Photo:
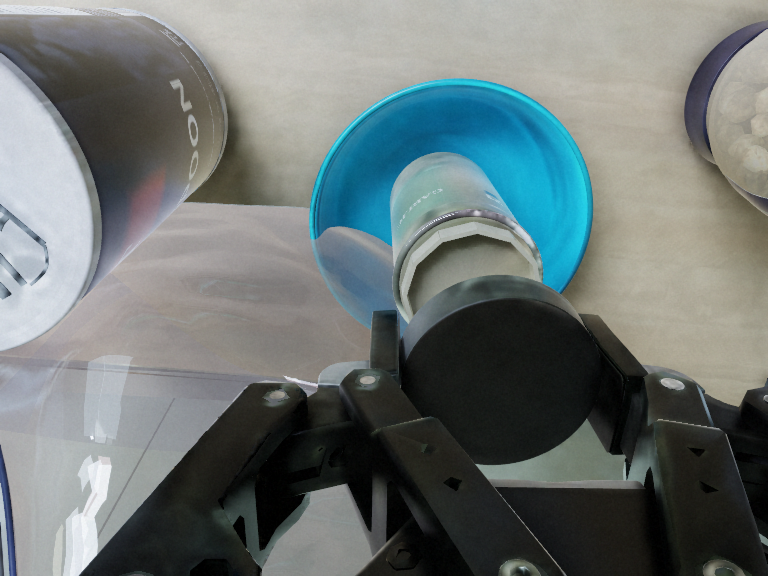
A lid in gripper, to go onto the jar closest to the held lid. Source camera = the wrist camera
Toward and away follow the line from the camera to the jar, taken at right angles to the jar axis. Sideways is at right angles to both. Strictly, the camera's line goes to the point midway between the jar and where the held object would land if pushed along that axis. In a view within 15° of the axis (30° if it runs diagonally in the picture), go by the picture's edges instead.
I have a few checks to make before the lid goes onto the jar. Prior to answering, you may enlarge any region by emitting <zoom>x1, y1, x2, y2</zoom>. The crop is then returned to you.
<zoom>390, 170, 710, 490</zoom>
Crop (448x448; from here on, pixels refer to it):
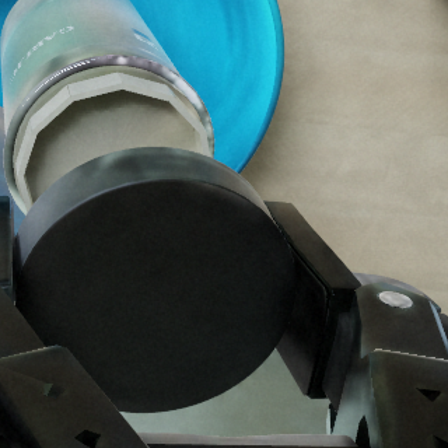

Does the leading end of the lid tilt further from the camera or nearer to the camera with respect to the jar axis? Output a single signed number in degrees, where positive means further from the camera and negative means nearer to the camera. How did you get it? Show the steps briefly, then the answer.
Leading end at [142, 267]
10 mm back along its center line: [152, 297]
If it were straight, that would be at [152, 297]
The difference has a component of 0.3 px further from the camera
At about 4.67 px/mm, that's 0.3 / 4.67 = 0.1 mm
Its tail end leans asin(0.1 / 10) = 1° that way, so its leading end points nearer to the camera
=> -1

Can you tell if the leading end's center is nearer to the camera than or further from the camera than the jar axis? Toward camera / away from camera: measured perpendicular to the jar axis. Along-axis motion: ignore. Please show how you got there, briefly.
Leading end at [142, 267], jar at [115, 176]
Gap along the axis ≈ 33.9 mm
Pushed straight on, it lands at [115, 186]
Its miss has a component of 10.0 px further from the camera
Scale that way ≈ 3.95 px/mm
Offset = 10.0 / 3.95 = 2.5 mm
=> further
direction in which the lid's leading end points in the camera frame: [-0.01, -0.43, 0.90]
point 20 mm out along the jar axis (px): [130, 219]
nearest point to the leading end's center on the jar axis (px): [142, 255]
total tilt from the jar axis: 0°
